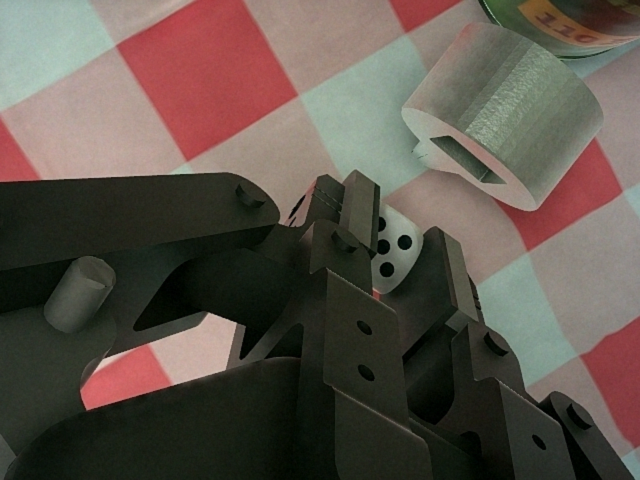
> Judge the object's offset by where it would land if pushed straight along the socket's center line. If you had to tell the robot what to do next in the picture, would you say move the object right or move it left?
I'd say move it right.
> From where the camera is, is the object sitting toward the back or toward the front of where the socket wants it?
front
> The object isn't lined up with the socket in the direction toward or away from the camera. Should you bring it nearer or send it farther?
Farther
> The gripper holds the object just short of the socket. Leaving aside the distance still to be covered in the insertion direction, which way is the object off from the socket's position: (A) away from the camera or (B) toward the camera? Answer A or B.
B
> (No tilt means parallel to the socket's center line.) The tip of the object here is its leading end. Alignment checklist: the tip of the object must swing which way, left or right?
right
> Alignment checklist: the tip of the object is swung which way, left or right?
left
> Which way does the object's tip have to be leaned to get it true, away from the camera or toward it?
Toward
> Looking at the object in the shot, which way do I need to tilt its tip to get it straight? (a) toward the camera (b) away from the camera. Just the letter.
a
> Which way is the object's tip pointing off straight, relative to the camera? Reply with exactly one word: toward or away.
away
